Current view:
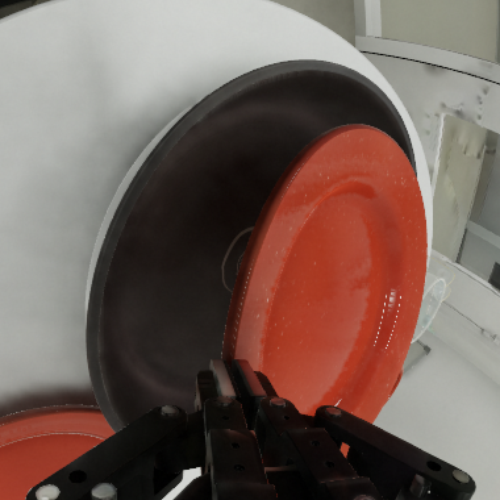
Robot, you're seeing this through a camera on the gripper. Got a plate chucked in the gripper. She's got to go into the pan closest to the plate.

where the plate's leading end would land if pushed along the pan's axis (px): (312, 302)
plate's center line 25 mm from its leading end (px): (364, 327)
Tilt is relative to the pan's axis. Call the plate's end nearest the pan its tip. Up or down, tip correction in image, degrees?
Up 13.4°
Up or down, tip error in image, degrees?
Down 13.4°
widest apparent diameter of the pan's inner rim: 421 px
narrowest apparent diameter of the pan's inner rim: 266 px
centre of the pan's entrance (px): (303, 296)
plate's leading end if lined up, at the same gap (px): (324, 311)
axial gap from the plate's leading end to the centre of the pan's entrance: 20.3 mm
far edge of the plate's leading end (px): (370, 341)
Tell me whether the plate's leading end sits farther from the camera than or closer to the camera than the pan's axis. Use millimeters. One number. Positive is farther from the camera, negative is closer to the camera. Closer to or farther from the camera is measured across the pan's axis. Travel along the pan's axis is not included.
15.0
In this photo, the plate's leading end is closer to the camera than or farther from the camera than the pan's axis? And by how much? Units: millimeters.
farther, 15.0 mm
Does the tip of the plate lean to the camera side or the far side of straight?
It leans to the far side, by 2.3°.
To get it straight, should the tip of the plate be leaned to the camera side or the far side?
Lean it 2.3° to the camera side.
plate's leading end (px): (333, 316)
